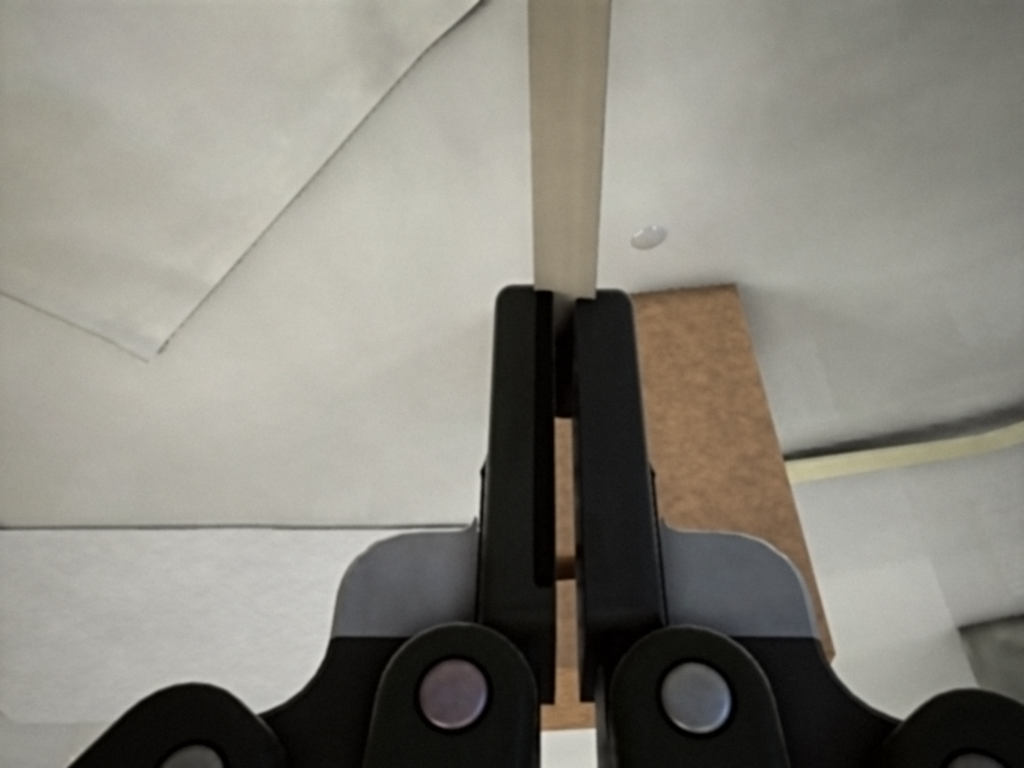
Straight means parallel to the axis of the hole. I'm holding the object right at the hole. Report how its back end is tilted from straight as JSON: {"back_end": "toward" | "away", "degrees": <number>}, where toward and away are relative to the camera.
{"back_end": "away", "degrees": 3}
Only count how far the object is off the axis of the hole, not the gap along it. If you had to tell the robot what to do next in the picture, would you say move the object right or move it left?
I'd say move it left.
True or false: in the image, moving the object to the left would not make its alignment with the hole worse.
True
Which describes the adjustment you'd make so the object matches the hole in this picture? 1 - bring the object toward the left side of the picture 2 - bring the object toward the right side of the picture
1
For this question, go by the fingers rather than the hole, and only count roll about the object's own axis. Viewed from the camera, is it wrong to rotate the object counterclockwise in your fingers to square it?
No
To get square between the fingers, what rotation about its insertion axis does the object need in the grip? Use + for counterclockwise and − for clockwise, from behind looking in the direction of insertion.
6°
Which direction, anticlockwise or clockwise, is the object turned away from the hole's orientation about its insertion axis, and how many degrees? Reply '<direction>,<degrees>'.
clockwise,9
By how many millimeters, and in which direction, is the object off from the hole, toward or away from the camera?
4.2 mm toward the camera
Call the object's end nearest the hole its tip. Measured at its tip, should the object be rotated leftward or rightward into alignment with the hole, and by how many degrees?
Rightward, 5°
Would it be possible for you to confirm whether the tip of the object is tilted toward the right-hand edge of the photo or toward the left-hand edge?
It is tilted toward the left-hand edge.
